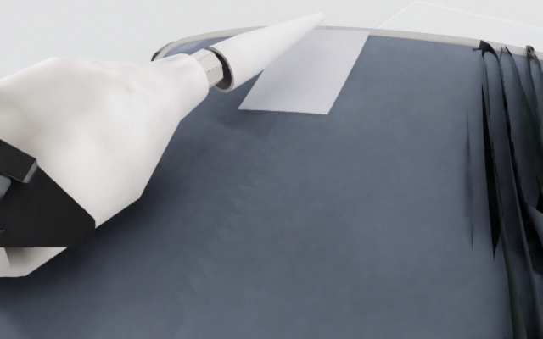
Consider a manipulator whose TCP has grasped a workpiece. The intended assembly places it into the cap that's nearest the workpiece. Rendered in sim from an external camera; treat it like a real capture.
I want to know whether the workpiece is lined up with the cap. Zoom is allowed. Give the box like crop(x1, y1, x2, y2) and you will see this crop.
crop(100, 0, 270, 170)
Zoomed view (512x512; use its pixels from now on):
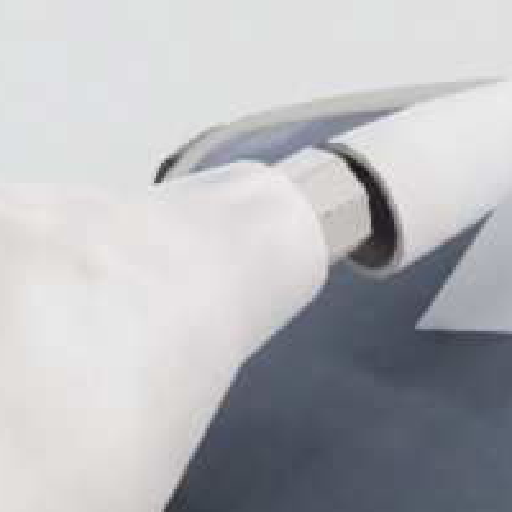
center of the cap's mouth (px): [353, 211]
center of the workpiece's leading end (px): [330, 200]
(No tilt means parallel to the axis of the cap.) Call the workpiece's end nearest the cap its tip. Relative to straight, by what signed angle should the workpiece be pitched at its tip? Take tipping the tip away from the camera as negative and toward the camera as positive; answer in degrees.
+6°
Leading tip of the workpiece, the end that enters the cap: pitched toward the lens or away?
Away
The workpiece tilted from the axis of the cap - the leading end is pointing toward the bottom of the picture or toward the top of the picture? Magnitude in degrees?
2° up
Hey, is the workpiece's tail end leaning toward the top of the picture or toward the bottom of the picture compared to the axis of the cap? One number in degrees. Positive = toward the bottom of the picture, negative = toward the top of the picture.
2
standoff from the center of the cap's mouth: 1.5 mm
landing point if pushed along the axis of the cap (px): [341, 194]
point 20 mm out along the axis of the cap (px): [204, 287]
